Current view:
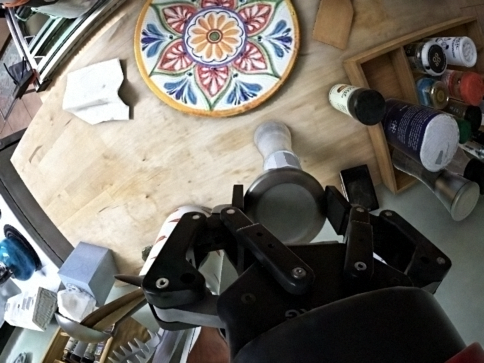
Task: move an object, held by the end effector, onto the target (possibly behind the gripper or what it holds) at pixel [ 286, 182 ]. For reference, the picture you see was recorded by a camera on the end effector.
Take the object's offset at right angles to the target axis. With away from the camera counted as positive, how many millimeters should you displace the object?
6 mm
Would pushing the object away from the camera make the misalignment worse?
No
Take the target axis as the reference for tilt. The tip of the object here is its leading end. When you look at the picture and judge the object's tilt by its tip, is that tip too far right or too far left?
The tip is too far left.
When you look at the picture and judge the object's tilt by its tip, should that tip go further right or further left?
The tip should go further right.
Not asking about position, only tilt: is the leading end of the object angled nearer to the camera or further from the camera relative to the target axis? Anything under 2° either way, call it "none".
Further
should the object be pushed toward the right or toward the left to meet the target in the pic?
toward the right
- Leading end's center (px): (275, 192)
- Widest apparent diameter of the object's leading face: 49 px
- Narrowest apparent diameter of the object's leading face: 46 px
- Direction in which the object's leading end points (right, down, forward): [0.01, -0.20, 0.98]
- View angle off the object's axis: 16.2°
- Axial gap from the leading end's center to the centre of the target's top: 23 mm
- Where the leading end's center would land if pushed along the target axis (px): (273, 181)
